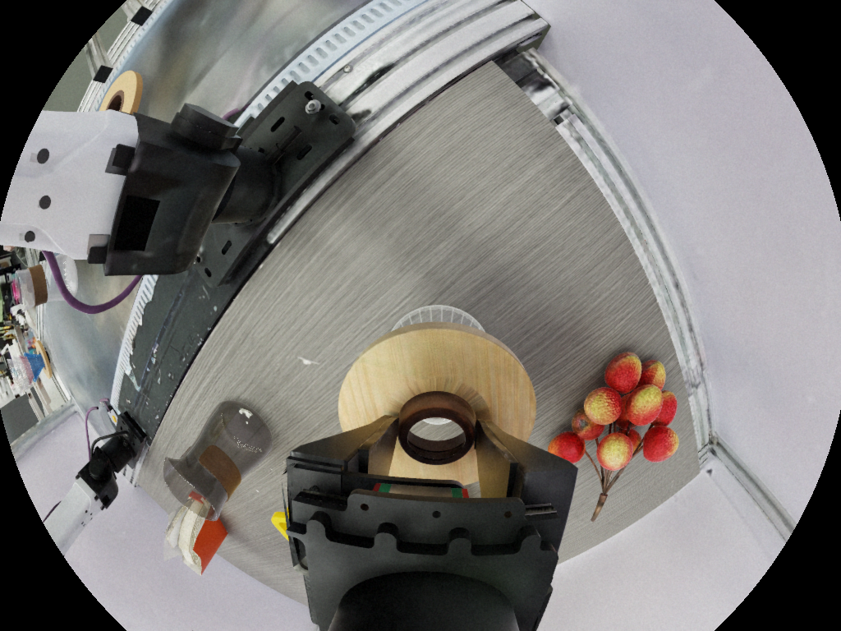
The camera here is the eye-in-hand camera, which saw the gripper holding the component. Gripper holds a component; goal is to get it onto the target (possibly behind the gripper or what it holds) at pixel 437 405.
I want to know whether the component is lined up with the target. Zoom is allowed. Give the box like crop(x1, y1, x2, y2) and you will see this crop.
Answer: crop(270, 210, 590, 530)
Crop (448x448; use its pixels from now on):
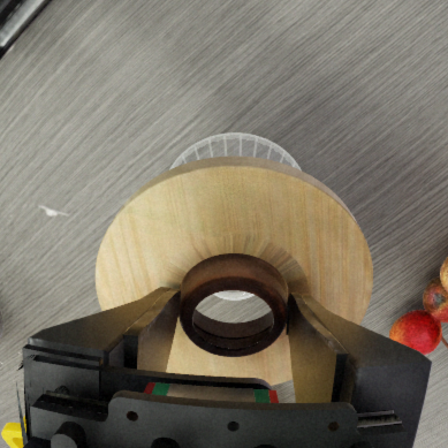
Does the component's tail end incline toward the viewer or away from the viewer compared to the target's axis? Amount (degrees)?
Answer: 1° toward
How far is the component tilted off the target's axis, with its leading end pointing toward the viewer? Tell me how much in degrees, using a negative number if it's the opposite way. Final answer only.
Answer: -1
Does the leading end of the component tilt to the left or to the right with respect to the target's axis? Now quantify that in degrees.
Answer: 1° right
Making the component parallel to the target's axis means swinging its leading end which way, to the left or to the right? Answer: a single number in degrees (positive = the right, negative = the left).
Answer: -1
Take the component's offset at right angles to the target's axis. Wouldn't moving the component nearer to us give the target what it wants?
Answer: No
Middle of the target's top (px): (234, 274)
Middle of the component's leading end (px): (234, 283)
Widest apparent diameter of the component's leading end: 263 px
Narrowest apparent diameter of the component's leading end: 217 px
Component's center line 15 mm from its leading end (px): (233, 303)
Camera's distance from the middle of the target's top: 20.3 cm
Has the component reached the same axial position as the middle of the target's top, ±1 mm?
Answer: No
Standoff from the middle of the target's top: 0.0131 m
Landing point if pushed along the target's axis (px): (234, 267)
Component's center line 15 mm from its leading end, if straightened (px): (233, 303)
